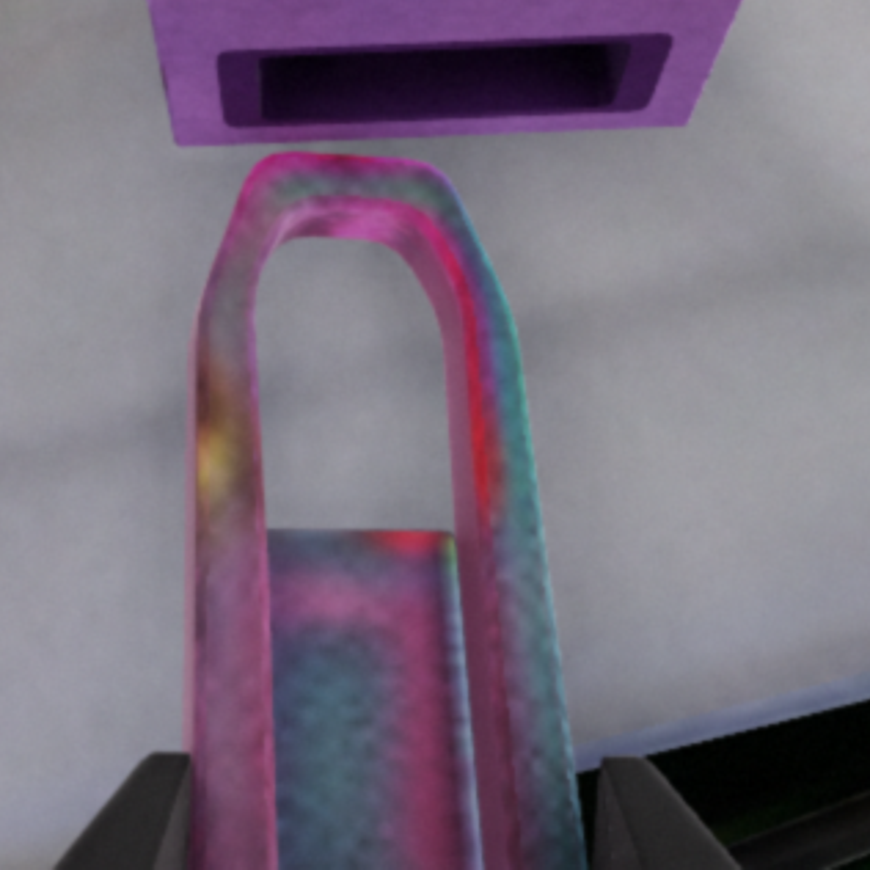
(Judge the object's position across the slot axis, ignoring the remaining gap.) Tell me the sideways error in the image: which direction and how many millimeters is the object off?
Left, 8.5 mm
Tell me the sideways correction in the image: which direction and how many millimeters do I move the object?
Right, 8.5 mm
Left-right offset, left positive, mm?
8.5 mm
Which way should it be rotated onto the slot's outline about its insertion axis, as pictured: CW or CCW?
CCW
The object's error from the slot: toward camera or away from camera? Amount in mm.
Away from camera, 11.6 mm.
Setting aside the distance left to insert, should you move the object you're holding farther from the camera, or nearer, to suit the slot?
Nearer
